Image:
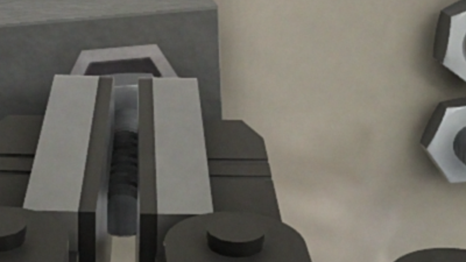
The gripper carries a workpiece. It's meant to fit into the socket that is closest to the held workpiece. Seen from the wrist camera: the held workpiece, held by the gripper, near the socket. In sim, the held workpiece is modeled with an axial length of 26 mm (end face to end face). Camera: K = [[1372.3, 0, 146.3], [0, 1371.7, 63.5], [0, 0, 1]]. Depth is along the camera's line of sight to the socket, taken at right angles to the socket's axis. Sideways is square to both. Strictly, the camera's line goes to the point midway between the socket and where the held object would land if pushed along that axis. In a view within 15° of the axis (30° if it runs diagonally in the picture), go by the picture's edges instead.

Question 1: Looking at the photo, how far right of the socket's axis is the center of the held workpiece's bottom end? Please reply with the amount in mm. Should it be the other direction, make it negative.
0
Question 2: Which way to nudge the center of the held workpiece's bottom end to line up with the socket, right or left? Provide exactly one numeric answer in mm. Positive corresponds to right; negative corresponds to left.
0
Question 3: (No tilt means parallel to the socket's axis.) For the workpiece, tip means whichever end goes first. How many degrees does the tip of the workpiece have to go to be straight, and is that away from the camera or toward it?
3°, away from the camera
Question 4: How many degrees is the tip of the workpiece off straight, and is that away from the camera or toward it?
3°, toward the camera
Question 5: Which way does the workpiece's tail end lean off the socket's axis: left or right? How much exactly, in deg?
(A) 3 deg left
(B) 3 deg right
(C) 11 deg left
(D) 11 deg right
C
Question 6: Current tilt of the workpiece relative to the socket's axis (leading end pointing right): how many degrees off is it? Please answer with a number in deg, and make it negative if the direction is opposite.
11
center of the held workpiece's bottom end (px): (127, 115)
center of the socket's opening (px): (122, 110)
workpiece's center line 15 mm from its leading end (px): (124, 168)
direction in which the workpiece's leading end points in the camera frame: [0.01, -0.37, 0.93]
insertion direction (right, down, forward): [-0.15, -0.25, 0.96]
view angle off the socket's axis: 18 deg
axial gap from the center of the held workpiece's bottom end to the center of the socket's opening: 2 mm
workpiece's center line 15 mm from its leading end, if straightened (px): (144, 153)
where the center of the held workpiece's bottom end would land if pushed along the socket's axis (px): (124, 110)
